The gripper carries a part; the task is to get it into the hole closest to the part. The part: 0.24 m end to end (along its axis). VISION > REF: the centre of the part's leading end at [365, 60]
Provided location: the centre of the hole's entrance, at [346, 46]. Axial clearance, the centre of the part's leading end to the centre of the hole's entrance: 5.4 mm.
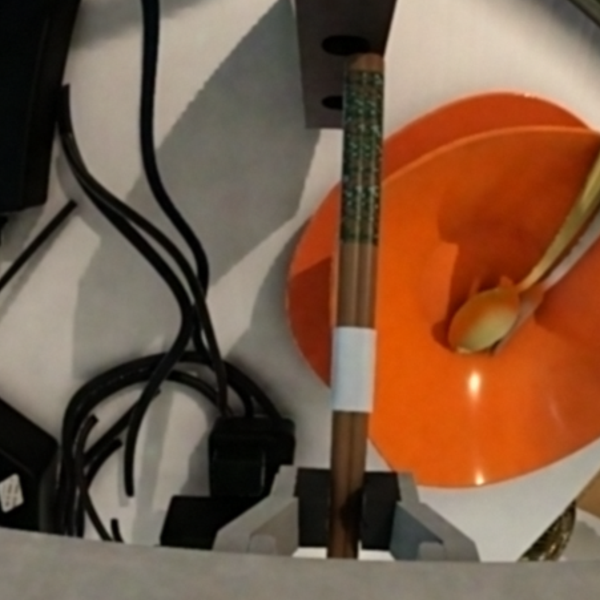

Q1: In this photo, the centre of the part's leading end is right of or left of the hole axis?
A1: Right
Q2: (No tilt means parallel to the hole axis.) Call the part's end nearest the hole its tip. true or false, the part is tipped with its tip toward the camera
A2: false
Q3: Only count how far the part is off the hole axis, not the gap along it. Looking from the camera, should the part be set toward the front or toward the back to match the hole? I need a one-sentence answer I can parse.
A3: It should be set toward the front.
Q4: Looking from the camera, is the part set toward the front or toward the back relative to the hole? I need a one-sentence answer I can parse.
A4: It is set toward the back.
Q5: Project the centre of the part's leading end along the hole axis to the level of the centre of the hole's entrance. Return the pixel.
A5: [365, 49]
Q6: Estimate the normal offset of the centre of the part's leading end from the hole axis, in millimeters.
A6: 6.9 mm
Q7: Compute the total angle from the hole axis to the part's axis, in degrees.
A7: 7.2°
